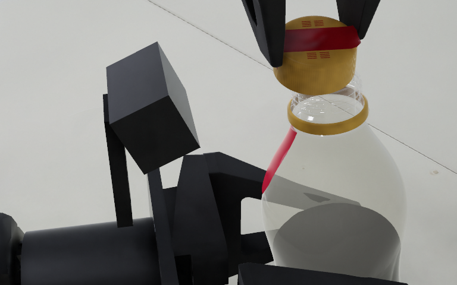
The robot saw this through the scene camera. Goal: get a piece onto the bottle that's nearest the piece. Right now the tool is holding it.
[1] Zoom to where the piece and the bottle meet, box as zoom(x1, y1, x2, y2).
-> zoom(210, 10, 360, 160)
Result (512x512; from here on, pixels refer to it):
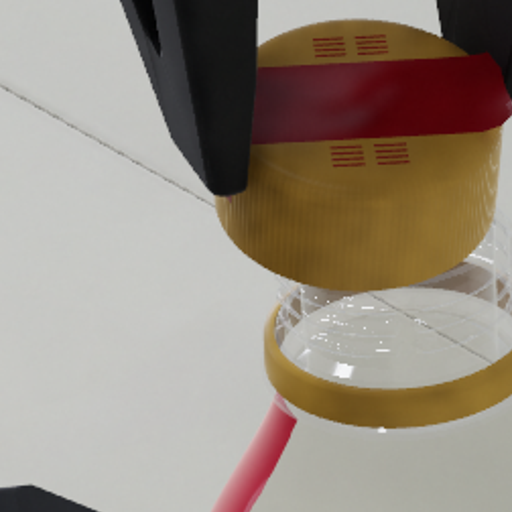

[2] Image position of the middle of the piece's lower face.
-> (354, 194)

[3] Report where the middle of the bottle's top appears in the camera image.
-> (394, 230)

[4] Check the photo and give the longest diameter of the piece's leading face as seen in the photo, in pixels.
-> 281

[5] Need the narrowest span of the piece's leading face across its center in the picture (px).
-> 185

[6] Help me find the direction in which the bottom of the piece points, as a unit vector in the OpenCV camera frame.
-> [0.05, 0.67, 0.74]

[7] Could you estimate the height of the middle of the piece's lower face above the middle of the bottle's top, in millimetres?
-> 8.1

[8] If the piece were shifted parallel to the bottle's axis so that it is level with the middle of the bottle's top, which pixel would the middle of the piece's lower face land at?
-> (359, 260)

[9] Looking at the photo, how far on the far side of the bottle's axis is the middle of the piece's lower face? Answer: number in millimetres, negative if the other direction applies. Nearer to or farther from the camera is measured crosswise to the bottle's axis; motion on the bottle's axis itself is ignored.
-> -5.9

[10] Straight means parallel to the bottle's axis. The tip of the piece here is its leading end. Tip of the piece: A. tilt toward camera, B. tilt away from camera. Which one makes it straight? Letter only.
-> A

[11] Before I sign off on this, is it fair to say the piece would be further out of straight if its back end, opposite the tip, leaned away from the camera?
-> No

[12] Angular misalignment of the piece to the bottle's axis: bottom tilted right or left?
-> left

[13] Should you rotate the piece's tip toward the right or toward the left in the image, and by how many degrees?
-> Toward the right, 6°

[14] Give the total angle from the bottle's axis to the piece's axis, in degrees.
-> 14
